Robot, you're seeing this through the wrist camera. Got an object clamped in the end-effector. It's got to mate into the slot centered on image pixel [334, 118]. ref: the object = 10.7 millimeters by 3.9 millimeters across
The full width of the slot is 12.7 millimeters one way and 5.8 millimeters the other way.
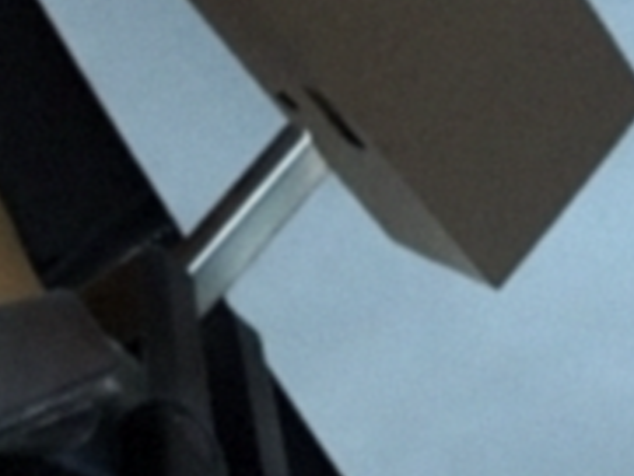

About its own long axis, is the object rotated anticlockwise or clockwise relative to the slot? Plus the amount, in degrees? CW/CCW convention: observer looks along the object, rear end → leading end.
Clockwise, 21 degrees
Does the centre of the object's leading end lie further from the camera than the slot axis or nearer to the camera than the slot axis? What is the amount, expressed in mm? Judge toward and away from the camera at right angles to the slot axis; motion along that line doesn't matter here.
Nearer, 4.8 mm
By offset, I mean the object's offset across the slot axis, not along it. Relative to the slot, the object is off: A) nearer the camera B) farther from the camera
A
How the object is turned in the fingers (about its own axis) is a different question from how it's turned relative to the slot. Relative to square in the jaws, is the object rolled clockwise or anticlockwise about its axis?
Clockwise
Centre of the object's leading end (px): [312, 143]
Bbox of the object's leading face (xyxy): [288, 116, 335, 169]
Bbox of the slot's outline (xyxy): [298, 83, 369, 151]
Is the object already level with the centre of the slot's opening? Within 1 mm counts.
No
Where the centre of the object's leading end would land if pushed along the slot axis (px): [340, 112]
